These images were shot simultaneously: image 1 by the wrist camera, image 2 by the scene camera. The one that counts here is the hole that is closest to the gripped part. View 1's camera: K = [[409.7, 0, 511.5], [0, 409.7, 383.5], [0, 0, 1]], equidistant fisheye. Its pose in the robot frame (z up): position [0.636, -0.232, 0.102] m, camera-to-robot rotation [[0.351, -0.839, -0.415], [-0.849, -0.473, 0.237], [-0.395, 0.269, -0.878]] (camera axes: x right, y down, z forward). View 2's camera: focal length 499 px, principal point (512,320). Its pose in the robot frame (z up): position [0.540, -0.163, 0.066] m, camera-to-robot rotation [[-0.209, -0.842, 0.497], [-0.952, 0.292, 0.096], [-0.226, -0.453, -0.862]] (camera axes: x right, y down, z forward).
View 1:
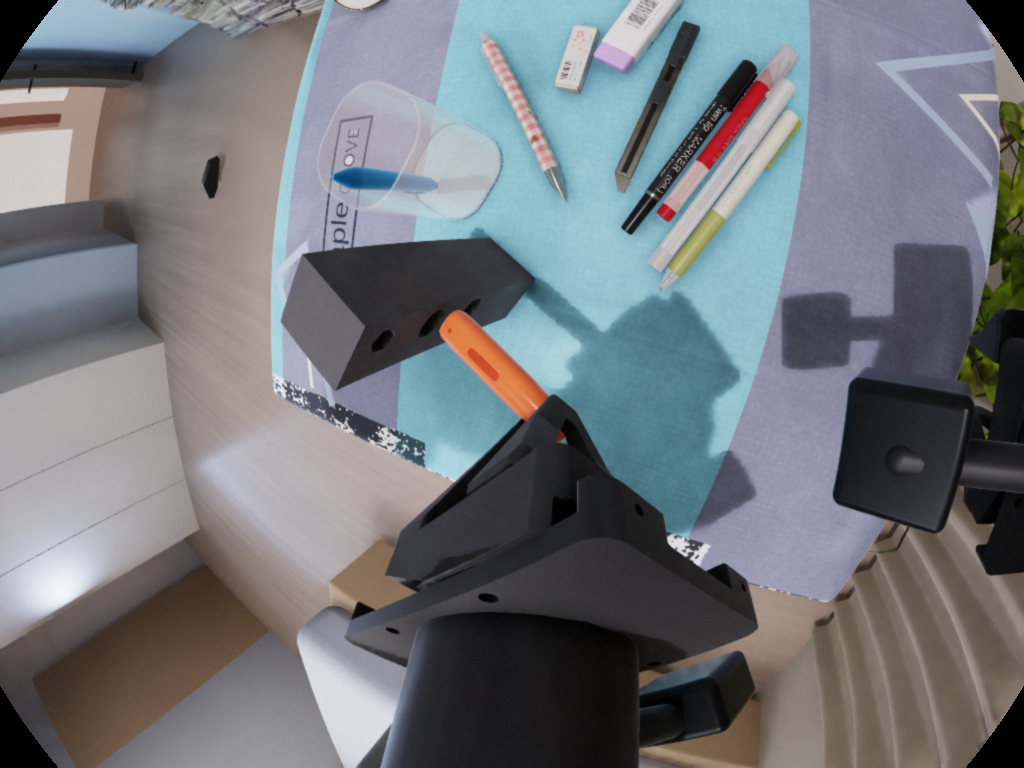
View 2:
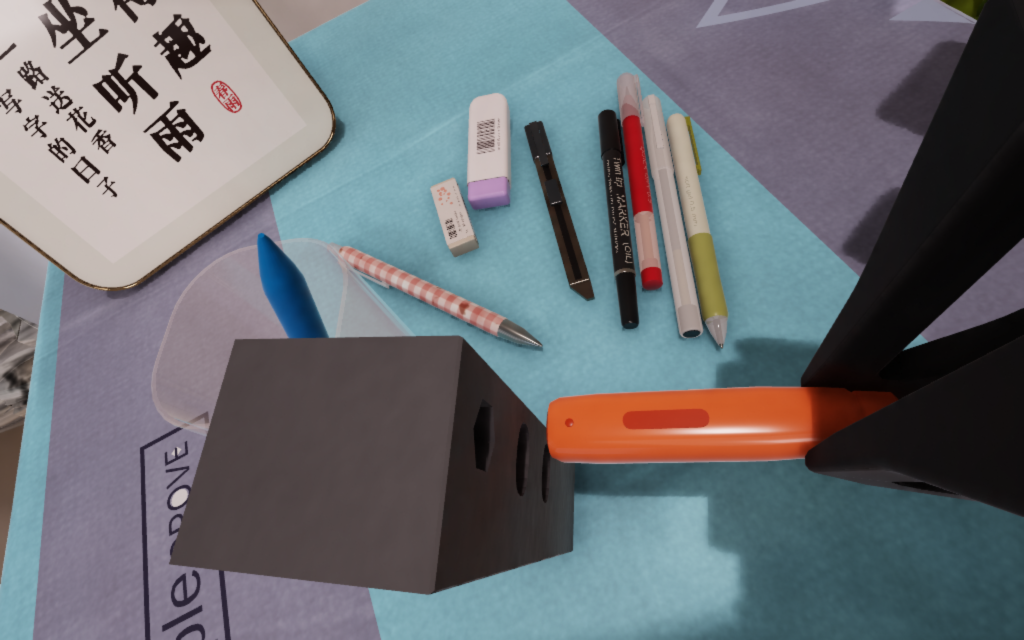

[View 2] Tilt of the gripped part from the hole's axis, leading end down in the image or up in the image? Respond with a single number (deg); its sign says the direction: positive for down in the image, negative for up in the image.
+3
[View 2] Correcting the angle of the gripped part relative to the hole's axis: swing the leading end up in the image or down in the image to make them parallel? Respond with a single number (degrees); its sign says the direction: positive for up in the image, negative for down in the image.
+3
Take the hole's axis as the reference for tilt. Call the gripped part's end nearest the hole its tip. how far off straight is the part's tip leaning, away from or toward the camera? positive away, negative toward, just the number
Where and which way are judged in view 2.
+3°
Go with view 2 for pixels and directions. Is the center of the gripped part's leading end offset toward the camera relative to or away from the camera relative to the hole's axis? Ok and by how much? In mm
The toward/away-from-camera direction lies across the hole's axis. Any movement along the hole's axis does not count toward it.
2 mm away
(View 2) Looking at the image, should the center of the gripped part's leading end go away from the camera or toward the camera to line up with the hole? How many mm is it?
2 mm toward
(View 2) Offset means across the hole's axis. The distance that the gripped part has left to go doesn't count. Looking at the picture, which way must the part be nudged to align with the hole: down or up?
Down
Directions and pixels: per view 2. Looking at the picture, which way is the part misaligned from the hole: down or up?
Up
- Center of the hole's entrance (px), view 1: (431,323)
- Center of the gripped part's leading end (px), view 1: (448,320)
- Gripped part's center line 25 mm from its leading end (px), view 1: (487,358)
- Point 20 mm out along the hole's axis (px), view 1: (461,353)
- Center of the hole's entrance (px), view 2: (523,458)
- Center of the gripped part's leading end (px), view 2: (549,429)
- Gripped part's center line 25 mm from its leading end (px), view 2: (656,426)
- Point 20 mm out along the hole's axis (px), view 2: (608,462)
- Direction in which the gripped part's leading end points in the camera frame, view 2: [-0.96, 0.09, 0.28]
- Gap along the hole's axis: 6 mm
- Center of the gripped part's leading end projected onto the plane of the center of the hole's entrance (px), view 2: (525,429)
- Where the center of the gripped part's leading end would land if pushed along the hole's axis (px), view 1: (440,311)
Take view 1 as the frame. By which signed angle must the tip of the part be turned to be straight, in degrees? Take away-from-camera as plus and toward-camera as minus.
-5°
